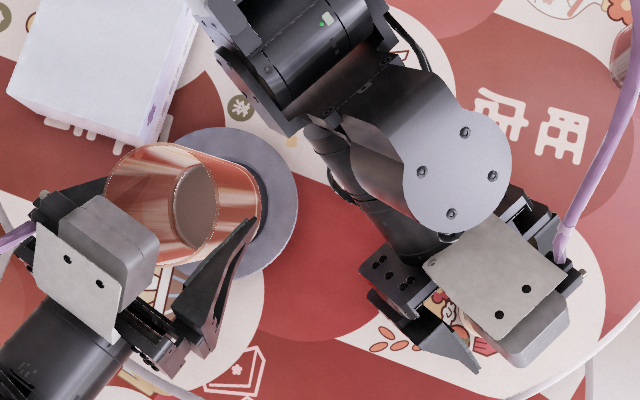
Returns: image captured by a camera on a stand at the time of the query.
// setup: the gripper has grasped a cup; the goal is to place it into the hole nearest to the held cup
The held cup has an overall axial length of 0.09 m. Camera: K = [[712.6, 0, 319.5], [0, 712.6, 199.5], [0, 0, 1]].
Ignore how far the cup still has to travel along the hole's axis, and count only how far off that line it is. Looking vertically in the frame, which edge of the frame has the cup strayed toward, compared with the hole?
The bottom edge
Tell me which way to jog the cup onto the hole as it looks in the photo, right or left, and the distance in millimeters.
Right, 1 millimeter
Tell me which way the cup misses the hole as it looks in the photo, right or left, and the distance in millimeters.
Left, 1 millimeter
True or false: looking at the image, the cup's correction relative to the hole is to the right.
True
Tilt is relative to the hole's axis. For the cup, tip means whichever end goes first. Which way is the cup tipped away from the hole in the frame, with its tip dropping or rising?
rising
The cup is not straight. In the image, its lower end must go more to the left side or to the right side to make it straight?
left
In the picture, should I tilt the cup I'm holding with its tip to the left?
Yes
